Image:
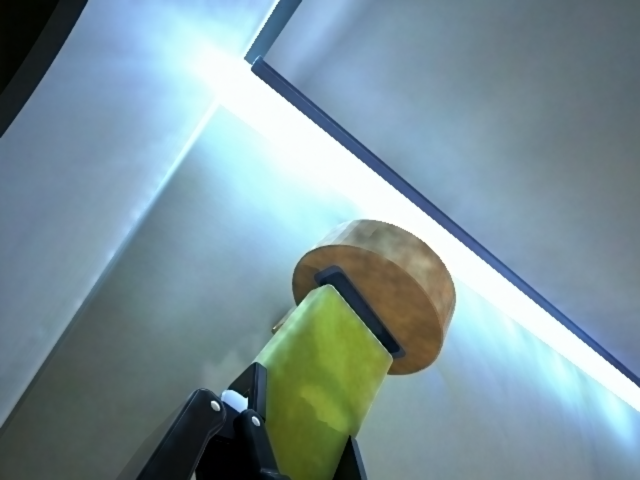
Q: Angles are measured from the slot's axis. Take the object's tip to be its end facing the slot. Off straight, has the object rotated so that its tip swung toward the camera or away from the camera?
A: Toward the camera
